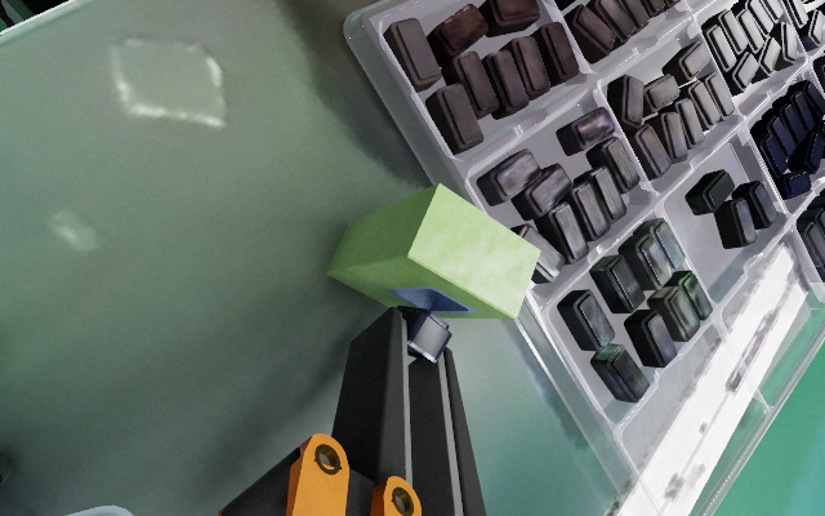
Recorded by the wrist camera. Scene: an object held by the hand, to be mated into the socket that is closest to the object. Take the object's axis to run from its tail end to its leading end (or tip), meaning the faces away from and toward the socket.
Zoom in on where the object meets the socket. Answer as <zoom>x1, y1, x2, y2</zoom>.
<zoom>330, 240, 480, 390</zoom>
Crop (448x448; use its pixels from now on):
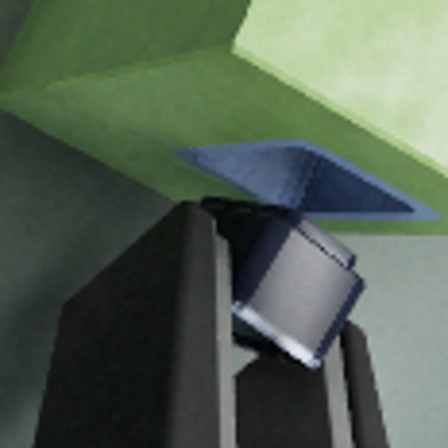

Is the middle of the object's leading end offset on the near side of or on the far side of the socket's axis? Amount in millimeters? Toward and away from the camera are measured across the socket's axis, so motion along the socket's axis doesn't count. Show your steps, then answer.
Leading end at (277, 225), socket at (298, 182)
Gap along the axis ≈ 4.1 mm
Pushed straight in, it lands at (291, 192)
Its miss has a component of 12.2 px to the far side
Scale that way ≈ 1.97 px/mm
Offset = 12.2 / 1.97 = 6.2 mm
Final answer: Far side, 6.2 mm

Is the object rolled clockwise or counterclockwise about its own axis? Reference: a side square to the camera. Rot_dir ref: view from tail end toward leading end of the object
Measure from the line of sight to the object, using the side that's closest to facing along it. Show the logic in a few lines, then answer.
Across its leading end, its midline runs from (244, 199) to (311, 250)
Square to the camera, that would run from (238, 200) to (317, 249)
So it's rolled about 26° clockwise
Final answer: Clockwise

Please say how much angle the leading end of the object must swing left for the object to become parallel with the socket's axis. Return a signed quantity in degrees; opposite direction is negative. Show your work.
Leading end at (277, 225)
10 mm back along its center line: (232, 299)
If it were straight, that would be at (244, 305)
The difference has a component of 13.1 px left
At about 8.86 px/mm, that's 13.1 / 8.86 = 1.5 mm
Its tail end leans asin(1.5 / 10) = 9° that way, so its leading end points right
Final answer: 9
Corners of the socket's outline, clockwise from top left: (186, 155), (304, 145), (424, 213), (293, 213)
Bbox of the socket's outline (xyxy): [186, 145, 424, 213]
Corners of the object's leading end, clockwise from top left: (199, 193), (294, 206), (364, 260), (263, 241)
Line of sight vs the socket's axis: 77°
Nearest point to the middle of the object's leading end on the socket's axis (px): (284, 215)
